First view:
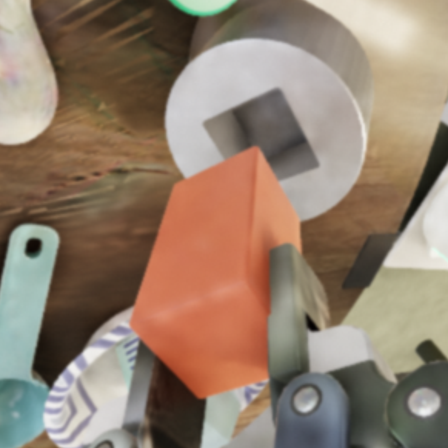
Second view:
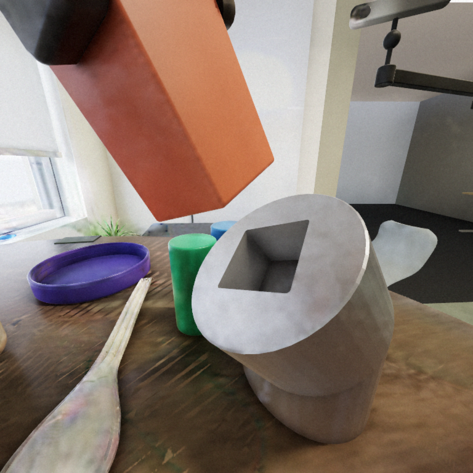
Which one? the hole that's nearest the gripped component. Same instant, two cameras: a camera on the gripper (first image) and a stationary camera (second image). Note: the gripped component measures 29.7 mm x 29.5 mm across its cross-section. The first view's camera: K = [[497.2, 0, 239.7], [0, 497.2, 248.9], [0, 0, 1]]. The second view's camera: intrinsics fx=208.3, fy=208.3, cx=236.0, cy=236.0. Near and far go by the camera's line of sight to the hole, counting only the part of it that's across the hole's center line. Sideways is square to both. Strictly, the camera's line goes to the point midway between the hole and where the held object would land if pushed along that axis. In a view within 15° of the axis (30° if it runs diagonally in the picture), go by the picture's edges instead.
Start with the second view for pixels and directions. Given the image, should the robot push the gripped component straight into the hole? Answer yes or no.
No. Swing the gripped component's rear end 10° left and 6° closer to the camera, pivoting on its leading end. Move the gripped component 2.3 mm farther from the camera. Then push it straight in.
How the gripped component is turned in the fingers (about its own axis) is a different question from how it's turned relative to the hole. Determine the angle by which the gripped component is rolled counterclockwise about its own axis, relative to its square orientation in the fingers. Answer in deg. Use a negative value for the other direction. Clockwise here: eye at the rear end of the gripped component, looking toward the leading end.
0
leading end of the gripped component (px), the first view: (237, 201)
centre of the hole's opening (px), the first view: (260, 144)
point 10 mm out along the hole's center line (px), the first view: (254, 158)
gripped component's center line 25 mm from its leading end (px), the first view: (231, 251)
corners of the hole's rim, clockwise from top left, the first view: (200, 122), (279, 85), (321, 166), (245, 193)
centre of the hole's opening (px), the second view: (262, 254)
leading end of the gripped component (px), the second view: (216, 192)
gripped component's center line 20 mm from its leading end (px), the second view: (181, 126)
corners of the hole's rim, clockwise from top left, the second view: (245, 230), (310, 219), (289, 293), (216, 287)
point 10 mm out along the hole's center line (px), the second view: (249, 237)
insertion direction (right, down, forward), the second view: [0.55, 0.67, 0.50]
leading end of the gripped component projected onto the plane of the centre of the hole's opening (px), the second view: (266, 256)
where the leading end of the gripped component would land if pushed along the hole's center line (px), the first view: (261, 150)
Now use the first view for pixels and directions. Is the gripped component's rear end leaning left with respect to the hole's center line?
no
